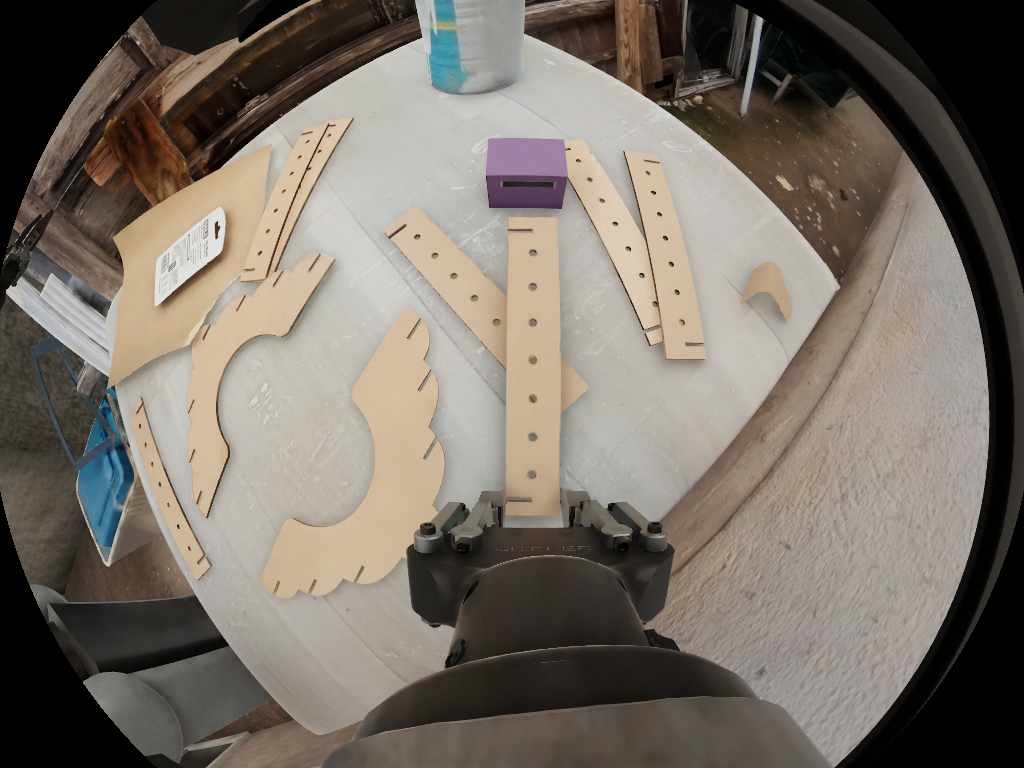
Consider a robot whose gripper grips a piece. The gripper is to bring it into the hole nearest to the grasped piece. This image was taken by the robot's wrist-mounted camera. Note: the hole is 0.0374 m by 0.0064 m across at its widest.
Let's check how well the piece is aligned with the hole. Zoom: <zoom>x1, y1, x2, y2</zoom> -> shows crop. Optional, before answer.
<zoom>400, 120, 670, 390</zoom>
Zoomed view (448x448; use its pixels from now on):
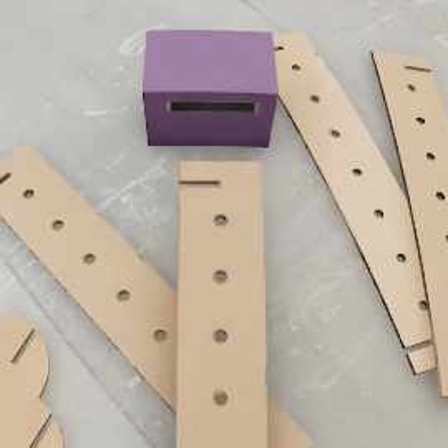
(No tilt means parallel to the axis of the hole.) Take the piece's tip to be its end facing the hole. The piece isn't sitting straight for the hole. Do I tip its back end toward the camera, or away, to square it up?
Toward
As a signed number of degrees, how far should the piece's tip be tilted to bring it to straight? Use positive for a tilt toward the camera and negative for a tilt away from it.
-7°
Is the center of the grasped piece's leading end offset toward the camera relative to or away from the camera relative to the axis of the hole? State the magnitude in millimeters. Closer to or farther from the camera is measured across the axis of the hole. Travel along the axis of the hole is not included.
Toward, 0.4 mm
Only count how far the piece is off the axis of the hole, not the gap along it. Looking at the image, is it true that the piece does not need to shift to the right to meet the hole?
Yes
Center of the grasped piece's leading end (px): (219, 163)
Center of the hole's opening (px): (212, 106)
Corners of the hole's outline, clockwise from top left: (170, 102), (255, 103), (254, 112), (170, 111)
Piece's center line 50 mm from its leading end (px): (221, 274)
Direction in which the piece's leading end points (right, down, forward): [0.01, -1.00, 0.04]
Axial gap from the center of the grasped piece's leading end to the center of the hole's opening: 32.3 mm
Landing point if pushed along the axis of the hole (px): (218, 106)
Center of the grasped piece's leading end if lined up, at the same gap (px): (213, 163)
